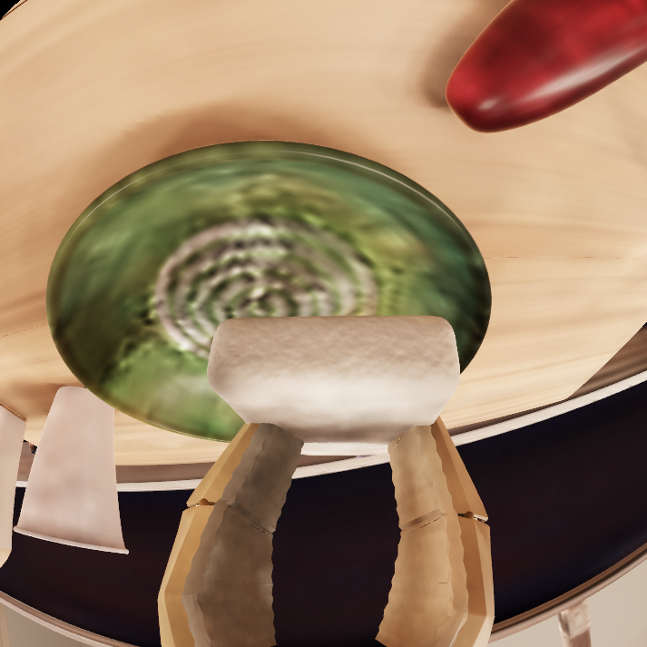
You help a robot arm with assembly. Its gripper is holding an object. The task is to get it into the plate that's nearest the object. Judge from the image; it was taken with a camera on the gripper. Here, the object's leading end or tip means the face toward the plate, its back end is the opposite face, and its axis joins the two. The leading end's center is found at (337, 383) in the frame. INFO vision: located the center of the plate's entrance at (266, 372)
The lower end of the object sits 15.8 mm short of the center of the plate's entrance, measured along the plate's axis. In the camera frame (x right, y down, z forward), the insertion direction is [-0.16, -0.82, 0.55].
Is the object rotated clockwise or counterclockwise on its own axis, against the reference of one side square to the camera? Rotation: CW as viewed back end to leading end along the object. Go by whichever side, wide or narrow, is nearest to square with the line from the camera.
Counterclockwise
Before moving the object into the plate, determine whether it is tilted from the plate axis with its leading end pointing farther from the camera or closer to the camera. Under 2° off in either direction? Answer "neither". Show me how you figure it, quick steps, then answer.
Leading end at (337, 383)
20 mm back along its center line: (337, 432)
If it were straight, that would be at (345, 429)
The difference has a component of 2.5 px farther from the camera
At about 0.93 px/mm, that's 2.5 / 0.93 = 2.7 mm
Its back end leans asin(2.7 / 20) = 8° that way, so its leading end points closer to the camera
Answer: Closer
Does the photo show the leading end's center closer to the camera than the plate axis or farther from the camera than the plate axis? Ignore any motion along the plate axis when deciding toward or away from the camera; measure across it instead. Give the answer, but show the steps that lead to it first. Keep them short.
Leading end at (337, 383), plate at (266, 372)
Gap along the axis ≈ 15.8 mm
Pushed straight in, it lands at (332, 350)
Its miss has a component of 16.0 px closer to the camera
Scale that way ≈ 1.24 px/mm
Offset = 16.0 / 1.24 = 12.9 mm
Answer: Closer
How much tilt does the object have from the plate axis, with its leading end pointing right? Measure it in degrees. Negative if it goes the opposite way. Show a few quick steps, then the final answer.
Leading end at (337, 383)
20 mm back along its center line: (337, 432)
If it were straight, that would be at (345, 429)
The difference has a component of 7.4 px left
At about 2.67 px/mm, that's 7.4 / 2.67 = 2.8 mm
Its back end leans asin(2.8 / 20) = 8° that way, so its leading end points right
Answer: +8
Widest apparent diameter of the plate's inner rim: 423 px
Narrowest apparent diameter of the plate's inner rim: 278 px
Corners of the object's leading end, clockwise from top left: (210, 314), (456, 310), (403, 415), (282, 416)
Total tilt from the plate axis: 11°
